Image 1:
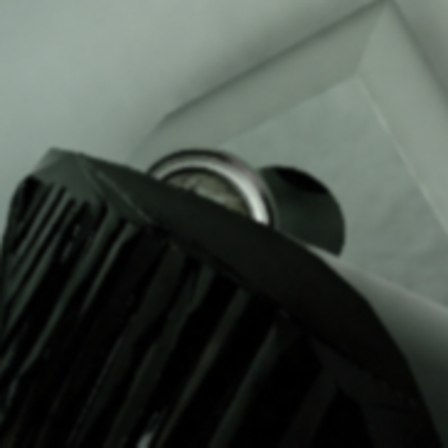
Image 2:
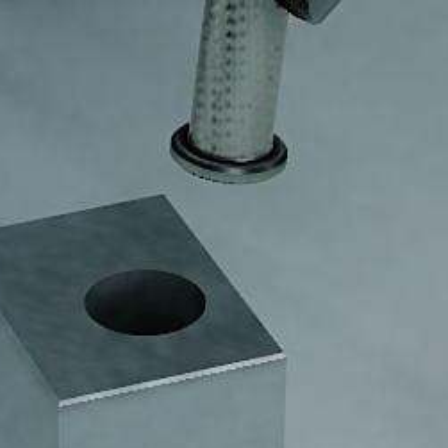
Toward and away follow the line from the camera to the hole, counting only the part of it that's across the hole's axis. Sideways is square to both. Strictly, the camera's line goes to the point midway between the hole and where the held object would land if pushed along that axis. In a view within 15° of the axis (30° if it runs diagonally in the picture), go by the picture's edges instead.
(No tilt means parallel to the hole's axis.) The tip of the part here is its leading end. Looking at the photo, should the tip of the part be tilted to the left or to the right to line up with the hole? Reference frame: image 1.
To the left.
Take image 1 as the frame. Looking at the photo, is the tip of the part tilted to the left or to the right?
To the right.
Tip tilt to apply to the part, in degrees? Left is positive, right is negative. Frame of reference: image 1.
+6°
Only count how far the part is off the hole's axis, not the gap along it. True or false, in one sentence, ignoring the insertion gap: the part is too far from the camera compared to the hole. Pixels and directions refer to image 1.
False, it is not too far from the camera.
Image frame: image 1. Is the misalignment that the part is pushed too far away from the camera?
No
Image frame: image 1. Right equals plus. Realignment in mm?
8 mm
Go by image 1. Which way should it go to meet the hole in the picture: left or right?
Right
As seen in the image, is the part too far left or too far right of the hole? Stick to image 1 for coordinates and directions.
Too far left
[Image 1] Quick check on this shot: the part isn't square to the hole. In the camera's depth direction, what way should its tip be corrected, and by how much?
Toward the camera, 3°
